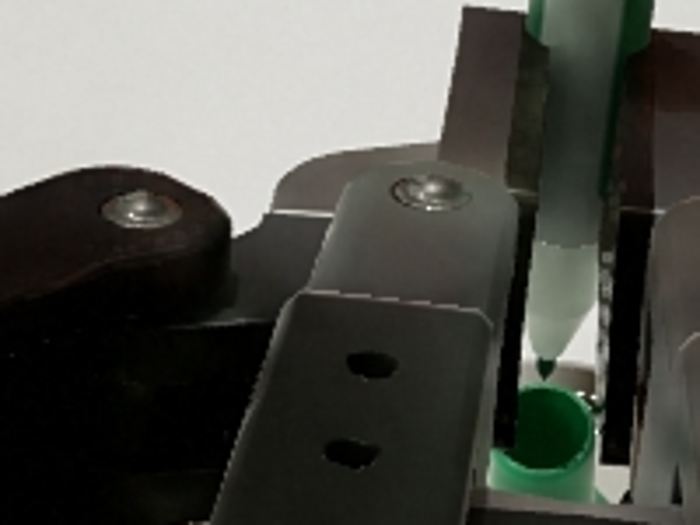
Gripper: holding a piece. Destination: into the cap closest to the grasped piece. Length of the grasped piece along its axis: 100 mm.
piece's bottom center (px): [543, 381]
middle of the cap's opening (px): [541, 428]
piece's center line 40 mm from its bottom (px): [581, 83]
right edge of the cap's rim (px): [589, 428]
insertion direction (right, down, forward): [0.01, 0.55, 0.84]

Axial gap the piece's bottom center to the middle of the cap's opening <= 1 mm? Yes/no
no
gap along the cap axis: 5.4 mm
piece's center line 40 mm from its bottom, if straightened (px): [542, 138]
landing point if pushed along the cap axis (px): [543, 408]

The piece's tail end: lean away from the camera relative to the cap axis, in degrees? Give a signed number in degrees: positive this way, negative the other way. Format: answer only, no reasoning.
9

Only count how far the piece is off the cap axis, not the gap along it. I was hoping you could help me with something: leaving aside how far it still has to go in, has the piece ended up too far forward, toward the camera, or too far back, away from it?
back

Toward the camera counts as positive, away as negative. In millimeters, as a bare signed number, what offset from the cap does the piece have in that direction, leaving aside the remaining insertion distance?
-2.3

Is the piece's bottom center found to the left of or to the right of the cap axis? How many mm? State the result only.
right, 0.2 mm
